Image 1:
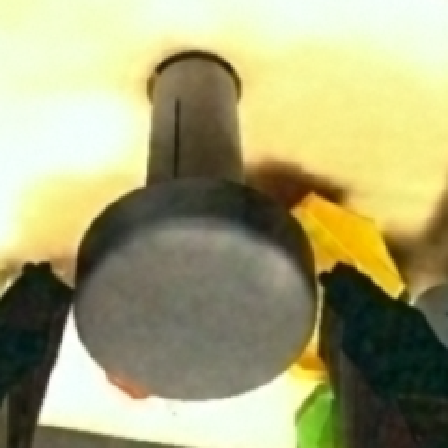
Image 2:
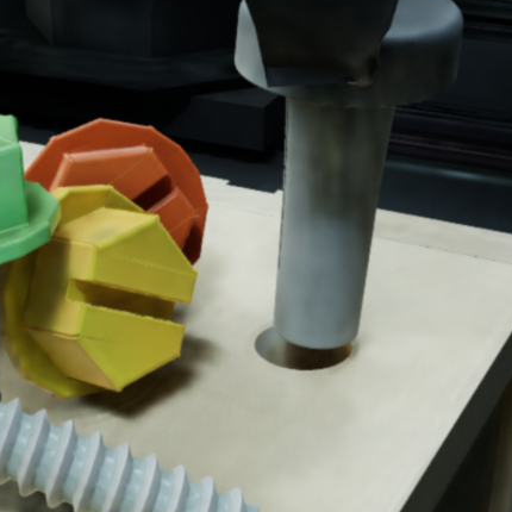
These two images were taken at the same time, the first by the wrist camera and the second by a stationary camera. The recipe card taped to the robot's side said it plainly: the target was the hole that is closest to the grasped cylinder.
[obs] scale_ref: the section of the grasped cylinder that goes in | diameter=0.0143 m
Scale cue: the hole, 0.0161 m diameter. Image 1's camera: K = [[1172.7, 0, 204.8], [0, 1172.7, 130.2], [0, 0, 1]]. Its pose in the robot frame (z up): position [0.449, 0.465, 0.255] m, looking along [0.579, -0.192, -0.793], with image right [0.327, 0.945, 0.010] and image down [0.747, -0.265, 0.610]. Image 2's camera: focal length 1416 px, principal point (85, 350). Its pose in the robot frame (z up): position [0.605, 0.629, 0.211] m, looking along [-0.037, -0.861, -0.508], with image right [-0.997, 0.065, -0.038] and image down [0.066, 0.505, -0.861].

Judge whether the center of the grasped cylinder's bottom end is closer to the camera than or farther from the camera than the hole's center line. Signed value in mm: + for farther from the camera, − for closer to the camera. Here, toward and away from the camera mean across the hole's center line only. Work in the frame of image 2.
-0.3
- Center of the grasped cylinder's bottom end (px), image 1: (194, 92)
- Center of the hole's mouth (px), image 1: (194, 90)
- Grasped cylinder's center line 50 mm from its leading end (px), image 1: (195, 295)
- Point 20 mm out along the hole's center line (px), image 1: (194, 163)
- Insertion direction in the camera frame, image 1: [-0.01, -0.61, 0.79]
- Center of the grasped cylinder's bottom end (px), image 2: (315, 328)
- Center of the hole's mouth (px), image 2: (302, 344)
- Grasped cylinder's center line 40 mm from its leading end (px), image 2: (340, 100)
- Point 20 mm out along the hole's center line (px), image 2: (307, 237)
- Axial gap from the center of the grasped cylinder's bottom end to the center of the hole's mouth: 3.4 mm
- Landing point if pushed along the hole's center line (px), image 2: (314, 346)
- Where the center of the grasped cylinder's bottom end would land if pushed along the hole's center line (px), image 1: (194, 81)
